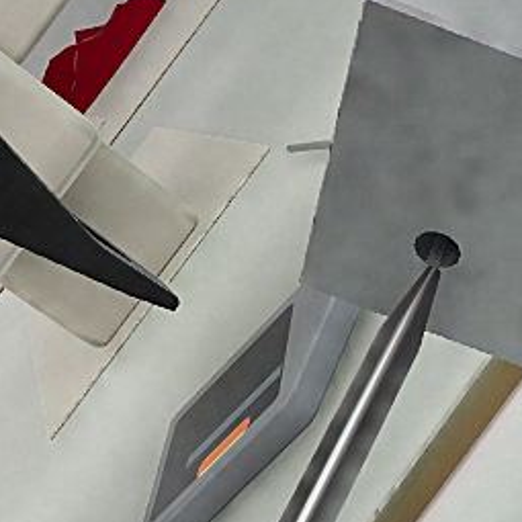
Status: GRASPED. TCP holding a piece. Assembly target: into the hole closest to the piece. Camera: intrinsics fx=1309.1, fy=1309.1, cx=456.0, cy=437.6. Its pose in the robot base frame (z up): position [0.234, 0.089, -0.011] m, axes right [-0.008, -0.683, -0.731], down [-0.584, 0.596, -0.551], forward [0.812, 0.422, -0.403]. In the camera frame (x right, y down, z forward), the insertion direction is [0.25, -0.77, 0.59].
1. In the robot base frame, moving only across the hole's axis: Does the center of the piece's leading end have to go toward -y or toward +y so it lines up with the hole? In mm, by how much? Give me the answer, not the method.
0.1 mm -y
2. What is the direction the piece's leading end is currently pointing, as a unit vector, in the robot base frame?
[0.93, -0.37, -0.09]
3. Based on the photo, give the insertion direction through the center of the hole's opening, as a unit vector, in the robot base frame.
[0.93, -0.38, 0.00]
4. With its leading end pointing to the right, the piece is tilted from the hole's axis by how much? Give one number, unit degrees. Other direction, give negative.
+4.3
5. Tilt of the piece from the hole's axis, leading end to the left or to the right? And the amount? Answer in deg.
4.3° right
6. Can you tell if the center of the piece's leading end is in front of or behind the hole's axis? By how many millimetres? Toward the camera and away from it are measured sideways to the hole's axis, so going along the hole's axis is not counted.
0.4 mm behind
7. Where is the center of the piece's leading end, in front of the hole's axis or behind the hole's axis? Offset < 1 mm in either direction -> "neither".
neither
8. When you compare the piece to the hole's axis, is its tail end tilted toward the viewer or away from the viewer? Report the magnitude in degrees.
2.7° toward
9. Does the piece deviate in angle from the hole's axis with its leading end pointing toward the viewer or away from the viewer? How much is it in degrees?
2.7° away
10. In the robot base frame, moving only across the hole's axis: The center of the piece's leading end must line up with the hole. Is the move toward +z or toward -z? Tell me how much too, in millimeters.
0.6 mm +z
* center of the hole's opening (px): (437, 249)
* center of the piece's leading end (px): (433, 272)
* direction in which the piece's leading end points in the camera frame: [0.31, -0.71, 0.63]
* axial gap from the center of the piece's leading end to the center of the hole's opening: 3.1 mm
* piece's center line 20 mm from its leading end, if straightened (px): (381, 409)
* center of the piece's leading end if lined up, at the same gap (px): (430, 268)
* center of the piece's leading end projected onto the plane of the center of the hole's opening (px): (440, 253)
